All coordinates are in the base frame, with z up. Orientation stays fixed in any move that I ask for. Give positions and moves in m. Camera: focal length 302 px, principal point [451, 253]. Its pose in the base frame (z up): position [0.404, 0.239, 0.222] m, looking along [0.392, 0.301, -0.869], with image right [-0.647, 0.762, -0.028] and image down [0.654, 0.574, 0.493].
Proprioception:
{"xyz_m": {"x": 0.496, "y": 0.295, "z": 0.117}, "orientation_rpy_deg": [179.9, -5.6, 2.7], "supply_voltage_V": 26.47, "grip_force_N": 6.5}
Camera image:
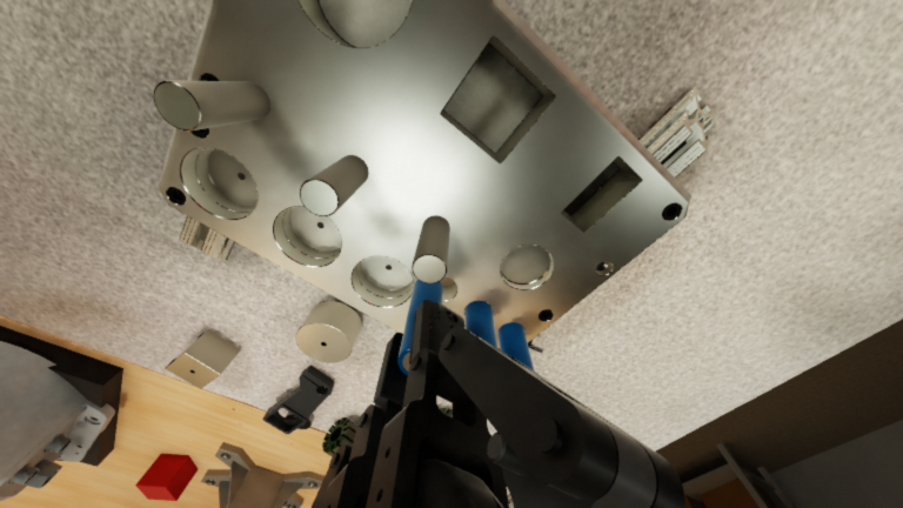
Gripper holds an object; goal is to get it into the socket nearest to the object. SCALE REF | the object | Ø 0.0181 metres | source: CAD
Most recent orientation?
[179.9, -5.6, 2.7]
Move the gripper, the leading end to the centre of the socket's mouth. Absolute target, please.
{"x": 0.493, "y": 0.304, "z": 0.114}
